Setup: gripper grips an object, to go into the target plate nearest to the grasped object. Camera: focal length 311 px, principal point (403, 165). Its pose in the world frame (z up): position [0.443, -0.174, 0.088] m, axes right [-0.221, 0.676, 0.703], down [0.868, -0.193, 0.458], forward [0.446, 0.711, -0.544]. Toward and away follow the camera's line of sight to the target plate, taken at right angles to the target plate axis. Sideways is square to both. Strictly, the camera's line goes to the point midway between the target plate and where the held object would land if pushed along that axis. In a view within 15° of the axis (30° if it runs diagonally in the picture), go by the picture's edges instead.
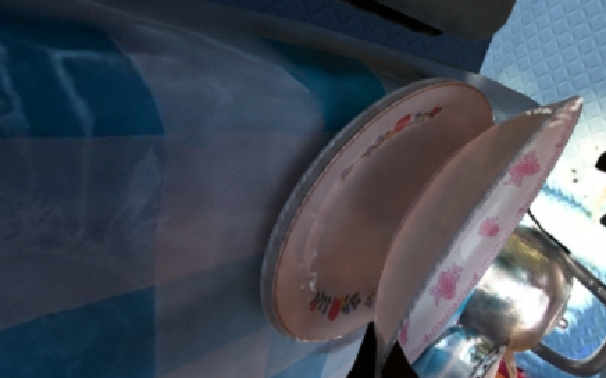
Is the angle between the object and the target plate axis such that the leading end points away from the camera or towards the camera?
Towards

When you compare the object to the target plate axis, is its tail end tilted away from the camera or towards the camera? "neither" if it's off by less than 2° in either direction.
Away

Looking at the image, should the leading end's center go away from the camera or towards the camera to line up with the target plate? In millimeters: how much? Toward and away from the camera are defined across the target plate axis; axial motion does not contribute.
Towards, 6 mm

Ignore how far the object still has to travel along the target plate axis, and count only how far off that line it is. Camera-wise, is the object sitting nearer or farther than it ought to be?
farther

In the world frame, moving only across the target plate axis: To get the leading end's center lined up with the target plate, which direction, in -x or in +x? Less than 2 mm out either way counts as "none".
+x

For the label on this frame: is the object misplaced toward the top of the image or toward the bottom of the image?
Top

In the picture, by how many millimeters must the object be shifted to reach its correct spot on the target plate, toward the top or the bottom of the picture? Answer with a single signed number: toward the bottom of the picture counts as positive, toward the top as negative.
+20 mm

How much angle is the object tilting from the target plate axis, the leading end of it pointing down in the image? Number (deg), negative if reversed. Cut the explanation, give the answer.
-1

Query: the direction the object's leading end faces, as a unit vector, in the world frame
[-0.08, -0.08, -0.99]

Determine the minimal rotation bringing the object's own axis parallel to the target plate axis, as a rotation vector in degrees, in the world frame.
[5, -5, 0]

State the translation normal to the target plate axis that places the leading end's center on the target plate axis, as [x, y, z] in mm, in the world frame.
[12.0, -16.5, 0.0]
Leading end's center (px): (442, 210)
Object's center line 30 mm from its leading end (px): (484, 240)
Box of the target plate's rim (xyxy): [283, 98, 486, 336]
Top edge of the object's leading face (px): (490, 144)
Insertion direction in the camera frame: [-0.70, -0.46, 0.54]
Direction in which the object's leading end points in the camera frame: [-0.74, -0.51, 0.44]
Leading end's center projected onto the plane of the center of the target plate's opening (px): (429, 201)
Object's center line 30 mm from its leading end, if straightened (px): (483, 238)
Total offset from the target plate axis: 20 mm
